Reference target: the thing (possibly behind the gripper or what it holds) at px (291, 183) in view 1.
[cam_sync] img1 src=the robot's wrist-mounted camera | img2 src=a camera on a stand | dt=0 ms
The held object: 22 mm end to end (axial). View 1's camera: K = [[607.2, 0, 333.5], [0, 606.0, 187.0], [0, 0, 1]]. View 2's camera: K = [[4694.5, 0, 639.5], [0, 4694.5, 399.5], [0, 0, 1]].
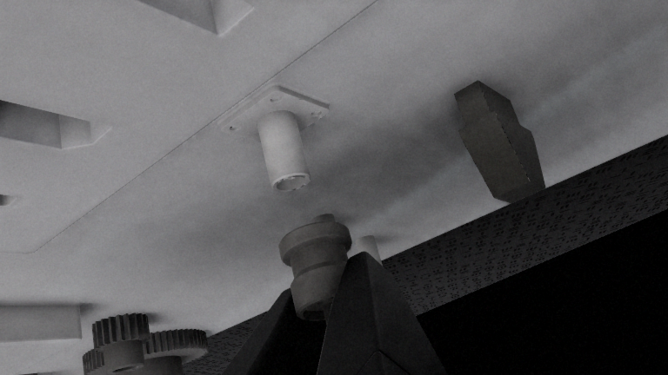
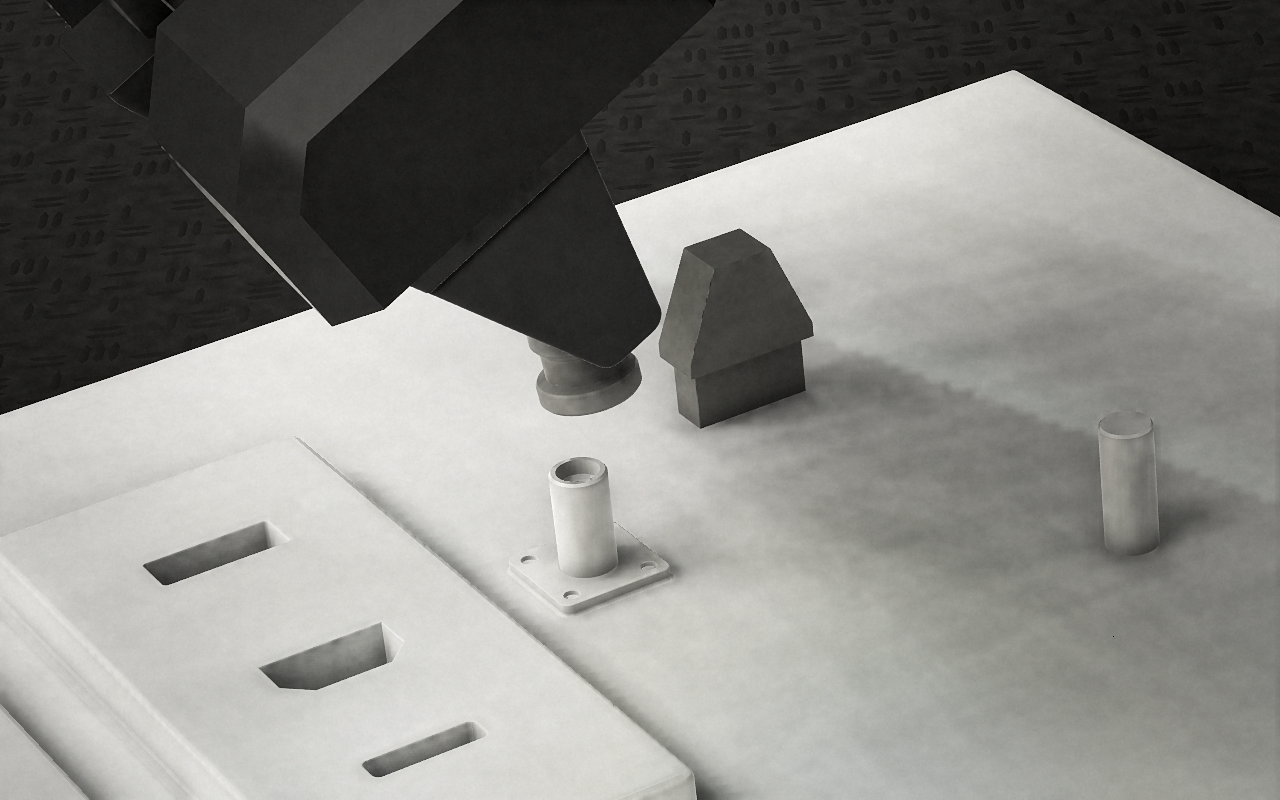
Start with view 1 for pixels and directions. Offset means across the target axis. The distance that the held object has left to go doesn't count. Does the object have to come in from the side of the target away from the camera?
Yes
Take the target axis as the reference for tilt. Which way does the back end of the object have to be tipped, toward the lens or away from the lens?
Away from the lens
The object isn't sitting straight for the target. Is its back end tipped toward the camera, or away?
Toward
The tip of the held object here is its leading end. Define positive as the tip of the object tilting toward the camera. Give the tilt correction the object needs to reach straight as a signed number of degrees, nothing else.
8
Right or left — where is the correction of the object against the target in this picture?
Left
